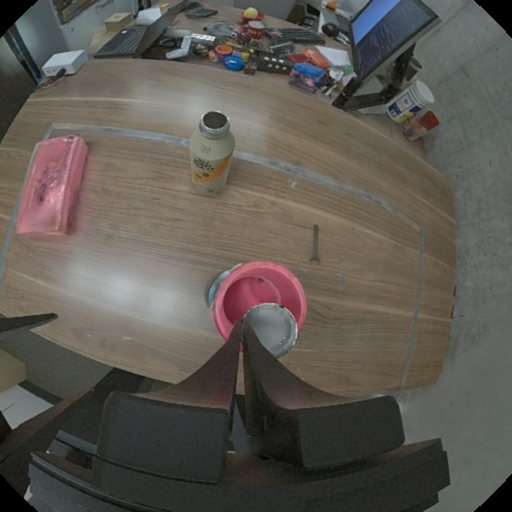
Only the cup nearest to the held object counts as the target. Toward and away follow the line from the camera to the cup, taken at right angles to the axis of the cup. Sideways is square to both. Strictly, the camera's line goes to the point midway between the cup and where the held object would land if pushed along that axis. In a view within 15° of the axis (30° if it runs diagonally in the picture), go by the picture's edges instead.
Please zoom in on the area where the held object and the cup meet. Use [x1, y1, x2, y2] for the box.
[170, 260, 350, 440]
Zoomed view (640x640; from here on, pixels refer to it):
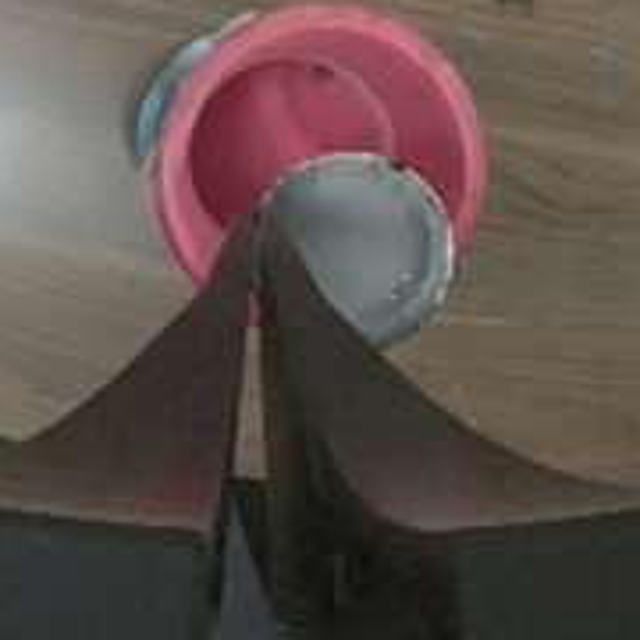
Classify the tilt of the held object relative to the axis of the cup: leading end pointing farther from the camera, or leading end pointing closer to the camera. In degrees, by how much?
Farther, 8°
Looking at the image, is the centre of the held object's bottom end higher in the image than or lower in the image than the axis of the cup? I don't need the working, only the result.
Lower
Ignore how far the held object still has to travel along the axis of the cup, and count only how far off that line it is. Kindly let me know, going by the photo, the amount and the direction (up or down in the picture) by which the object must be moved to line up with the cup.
Up, 11 mm
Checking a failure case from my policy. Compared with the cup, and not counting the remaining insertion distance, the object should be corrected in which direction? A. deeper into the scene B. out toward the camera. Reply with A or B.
B
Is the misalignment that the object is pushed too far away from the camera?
Yes
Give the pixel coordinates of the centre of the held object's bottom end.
(341, 244)
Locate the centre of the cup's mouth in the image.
(330, 176)
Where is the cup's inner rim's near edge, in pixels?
(204, 98)
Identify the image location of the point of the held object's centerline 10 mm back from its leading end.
(348, 252)
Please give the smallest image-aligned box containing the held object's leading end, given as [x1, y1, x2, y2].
[247, 152, 432, 333]
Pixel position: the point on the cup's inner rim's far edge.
(447, 244)
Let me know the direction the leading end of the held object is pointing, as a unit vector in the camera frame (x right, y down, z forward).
[-0.09, 0.16, 0.98]
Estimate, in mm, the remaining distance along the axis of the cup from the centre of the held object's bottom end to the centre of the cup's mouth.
Unclear from this far: probably 0 to 12 mm. A closer look would settle it.
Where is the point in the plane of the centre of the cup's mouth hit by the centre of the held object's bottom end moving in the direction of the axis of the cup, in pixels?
(332, 238)
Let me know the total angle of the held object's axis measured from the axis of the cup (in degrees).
8°
